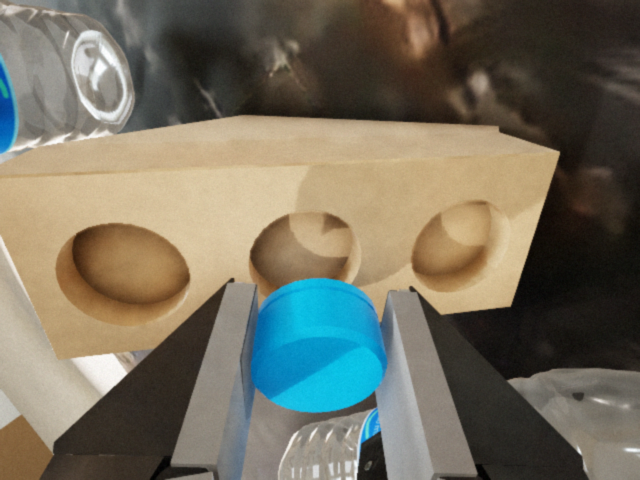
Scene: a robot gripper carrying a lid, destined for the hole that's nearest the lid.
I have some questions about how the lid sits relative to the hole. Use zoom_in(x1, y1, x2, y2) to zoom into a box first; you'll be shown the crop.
zoom_in(150, 180, 400, 430)
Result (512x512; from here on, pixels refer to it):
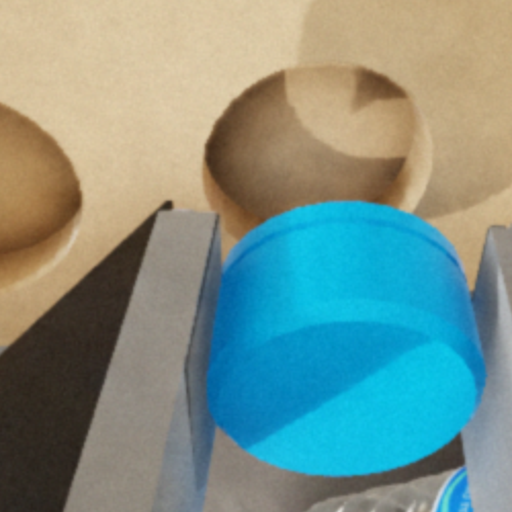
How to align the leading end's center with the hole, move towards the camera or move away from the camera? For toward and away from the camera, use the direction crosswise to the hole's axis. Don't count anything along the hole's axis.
Towards
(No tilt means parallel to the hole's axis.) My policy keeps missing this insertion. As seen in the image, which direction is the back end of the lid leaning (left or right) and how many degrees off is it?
Left, 9 degrees
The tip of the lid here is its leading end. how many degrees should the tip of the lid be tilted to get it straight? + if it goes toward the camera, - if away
-6°
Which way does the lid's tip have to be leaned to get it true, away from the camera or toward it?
Away
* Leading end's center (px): [341, 292]
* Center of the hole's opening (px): [320, 169]
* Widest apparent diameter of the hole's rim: 233 px
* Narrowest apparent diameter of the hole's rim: 196 px
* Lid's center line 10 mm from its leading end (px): [345, 361]
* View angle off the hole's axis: 32°
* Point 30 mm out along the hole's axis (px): [365, 330]
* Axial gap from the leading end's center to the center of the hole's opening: 14.0 mm
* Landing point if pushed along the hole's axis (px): [324, 224]
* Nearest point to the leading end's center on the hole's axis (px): [338, 232]
